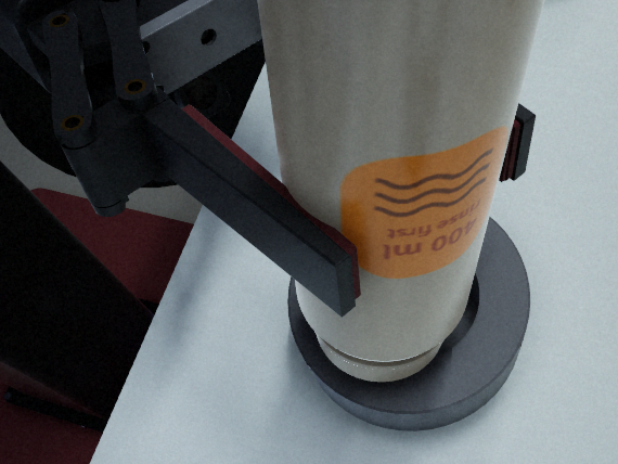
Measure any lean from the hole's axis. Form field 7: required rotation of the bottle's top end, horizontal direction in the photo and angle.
Left, 7°
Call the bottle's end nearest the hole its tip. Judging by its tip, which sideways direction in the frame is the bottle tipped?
Left
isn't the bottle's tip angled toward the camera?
yes
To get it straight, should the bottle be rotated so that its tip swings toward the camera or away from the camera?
Away from the camera
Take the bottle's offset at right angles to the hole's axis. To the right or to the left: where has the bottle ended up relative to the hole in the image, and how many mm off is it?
To the left, 11.4 mm
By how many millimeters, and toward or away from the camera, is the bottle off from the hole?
11.3 mm toward the camera.
